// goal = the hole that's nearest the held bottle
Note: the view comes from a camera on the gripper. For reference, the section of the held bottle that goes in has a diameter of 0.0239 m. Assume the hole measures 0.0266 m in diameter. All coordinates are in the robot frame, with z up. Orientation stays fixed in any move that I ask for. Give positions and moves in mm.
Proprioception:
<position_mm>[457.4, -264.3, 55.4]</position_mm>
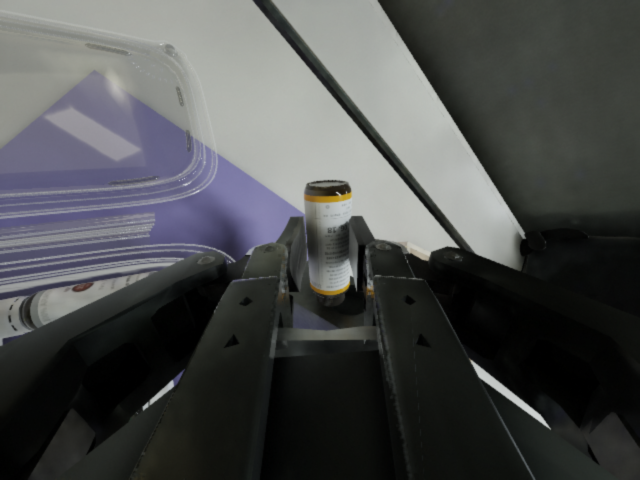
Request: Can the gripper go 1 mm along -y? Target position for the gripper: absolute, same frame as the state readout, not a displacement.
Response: [457.4, -265.3, 55.4]
